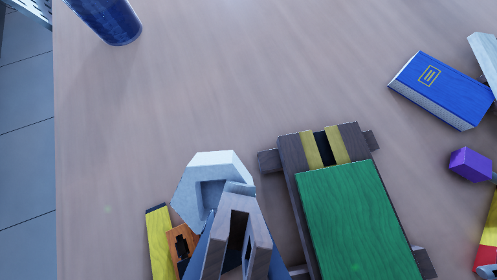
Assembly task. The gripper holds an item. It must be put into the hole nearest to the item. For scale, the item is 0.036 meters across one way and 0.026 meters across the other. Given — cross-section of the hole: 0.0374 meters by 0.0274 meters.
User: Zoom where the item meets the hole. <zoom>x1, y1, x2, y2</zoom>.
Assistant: <zoom>140, 120, 300, 280</zoom>
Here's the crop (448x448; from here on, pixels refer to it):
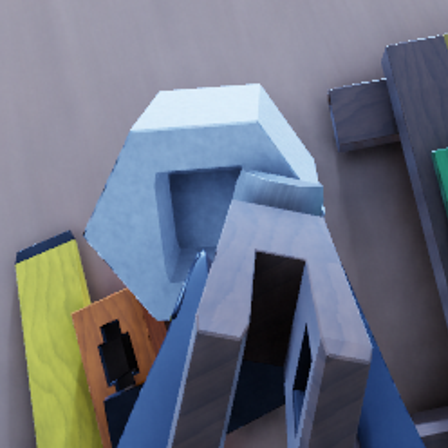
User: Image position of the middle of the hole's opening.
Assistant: [205, 225]
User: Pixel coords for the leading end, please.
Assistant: [269, 235]
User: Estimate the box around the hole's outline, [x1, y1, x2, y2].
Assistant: [152, 164, 254, 283]
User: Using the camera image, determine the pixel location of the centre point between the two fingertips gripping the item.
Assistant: [265, 262]
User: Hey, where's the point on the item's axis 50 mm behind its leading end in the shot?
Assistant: [269, 316]
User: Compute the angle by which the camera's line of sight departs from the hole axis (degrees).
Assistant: 31.3 degrees
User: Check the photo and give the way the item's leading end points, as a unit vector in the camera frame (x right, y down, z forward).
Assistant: [-0.07, 0.04, 1.00]
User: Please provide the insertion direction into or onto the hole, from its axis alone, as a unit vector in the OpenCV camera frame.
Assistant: [-0.07, -0.21, 0.98]
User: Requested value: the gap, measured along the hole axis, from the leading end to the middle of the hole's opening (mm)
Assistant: 6 mm
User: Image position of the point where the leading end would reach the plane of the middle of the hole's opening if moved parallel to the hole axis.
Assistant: [269, 224]
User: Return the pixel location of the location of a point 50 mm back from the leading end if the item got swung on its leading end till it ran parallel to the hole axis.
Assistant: [270, 377]
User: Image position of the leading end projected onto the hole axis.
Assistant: [202, 237]
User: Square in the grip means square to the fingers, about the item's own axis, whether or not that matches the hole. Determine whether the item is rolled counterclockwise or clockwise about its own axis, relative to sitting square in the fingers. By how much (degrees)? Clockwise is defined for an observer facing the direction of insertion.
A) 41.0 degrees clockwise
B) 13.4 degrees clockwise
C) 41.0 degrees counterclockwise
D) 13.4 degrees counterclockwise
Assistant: B
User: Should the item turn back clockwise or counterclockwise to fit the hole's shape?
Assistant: counterclockwise
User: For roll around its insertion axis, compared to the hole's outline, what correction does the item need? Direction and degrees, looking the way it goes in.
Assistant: Counterclockwise 16.4°
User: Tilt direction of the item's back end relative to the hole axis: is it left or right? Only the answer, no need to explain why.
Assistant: Left
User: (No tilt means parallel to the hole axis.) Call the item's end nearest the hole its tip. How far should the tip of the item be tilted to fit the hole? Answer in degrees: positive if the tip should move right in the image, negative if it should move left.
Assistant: -1.8°
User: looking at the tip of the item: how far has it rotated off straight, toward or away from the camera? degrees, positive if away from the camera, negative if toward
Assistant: +14.3°
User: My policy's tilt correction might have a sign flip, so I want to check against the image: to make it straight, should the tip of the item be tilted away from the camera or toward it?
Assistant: The tip should be tilted toward the camera.
